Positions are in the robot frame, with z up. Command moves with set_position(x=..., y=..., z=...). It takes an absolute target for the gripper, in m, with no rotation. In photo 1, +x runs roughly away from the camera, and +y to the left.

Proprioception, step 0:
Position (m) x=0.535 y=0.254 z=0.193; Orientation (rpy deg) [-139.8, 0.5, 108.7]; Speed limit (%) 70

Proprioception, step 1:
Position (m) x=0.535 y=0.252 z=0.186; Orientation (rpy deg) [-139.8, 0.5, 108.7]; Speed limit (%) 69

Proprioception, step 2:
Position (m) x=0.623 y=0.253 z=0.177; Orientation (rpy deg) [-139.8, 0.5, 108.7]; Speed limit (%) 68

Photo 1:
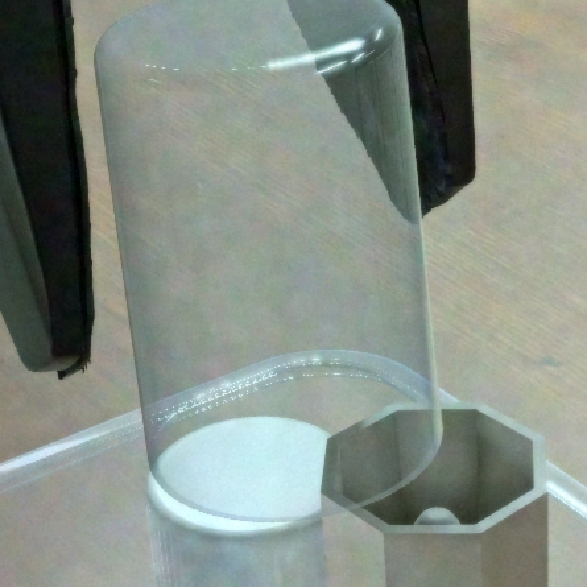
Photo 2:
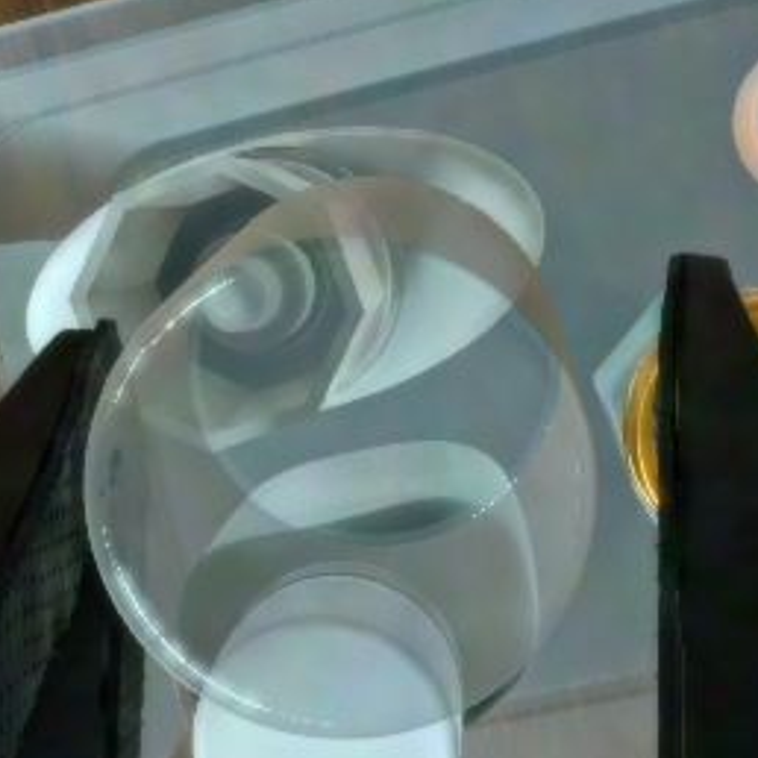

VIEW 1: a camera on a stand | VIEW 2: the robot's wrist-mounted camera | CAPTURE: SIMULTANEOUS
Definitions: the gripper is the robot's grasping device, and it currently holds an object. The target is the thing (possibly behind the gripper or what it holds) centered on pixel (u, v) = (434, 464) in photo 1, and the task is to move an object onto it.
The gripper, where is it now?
x=0.623 y=0.253 z=0.177
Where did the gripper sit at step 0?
x=0.535 y=0.254 z=0.193
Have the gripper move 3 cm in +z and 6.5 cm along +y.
set_position(x=0.623, y=0.318, z=0.207)
